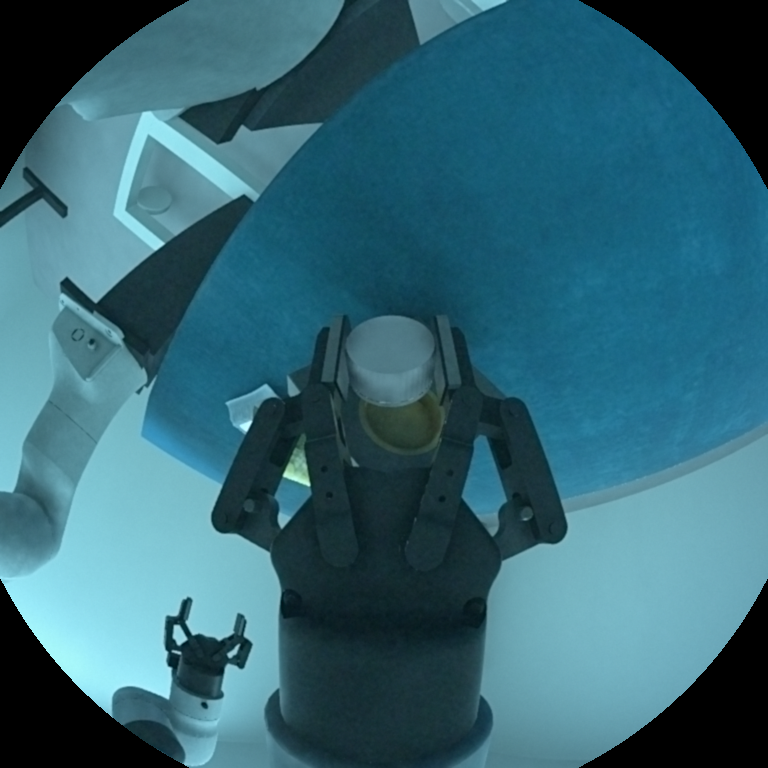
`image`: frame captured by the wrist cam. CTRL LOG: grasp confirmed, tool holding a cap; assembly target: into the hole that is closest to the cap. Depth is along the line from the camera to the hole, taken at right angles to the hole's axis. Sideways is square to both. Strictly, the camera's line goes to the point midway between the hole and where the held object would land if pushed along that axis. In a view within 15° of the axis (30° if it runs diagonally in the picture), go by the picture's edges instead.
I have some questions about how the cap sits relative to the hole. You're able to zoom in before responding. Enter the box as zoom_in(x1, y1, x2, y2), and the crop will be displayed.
zoom_in(280, 280, 500, 500)
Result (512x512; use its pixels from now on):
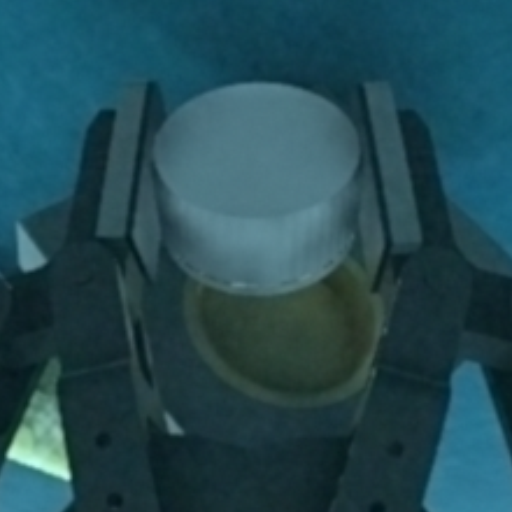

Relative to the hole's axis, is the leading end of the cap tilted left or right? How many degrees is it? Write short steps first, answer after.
Leading end at (258, 218)
20 mm back along its center line: (256, 147)
If it were straight, that would be at (282, 152)
The difference has a component of 26.1 px left
At about 5.22 px/mm, that's 26.1 / 5.22 = 5.0 mm
Its back end leans asin(5.0 / 20) = 14° that way, so its leading end points right
Answer: right, 14°

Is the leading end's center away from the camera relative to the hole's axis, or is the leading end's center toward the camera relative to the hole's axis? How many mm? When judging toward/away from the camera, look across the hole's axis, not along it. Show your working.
Leading end at (258, 218), hole at (289, 310)
Gap along the axis ≈ 34.1 mm
Pushed straight in, it lands at (227, 304)
Its miss has a component of 19.3 px toward the camera
Scale that way ≈ 3.23 px/mm
Offset = 19.3 / 3.23 = 6.0 mm
Answer: toward, 6.0 mm
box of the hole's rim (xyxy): [197, 236, 375, 394]
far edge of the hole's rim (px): (314, 245)
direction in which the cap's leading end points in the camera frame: [0.04, 0.66, 0.75]
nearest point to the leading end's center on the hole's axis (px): (330, 227)
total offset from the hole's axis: 16.0 mm
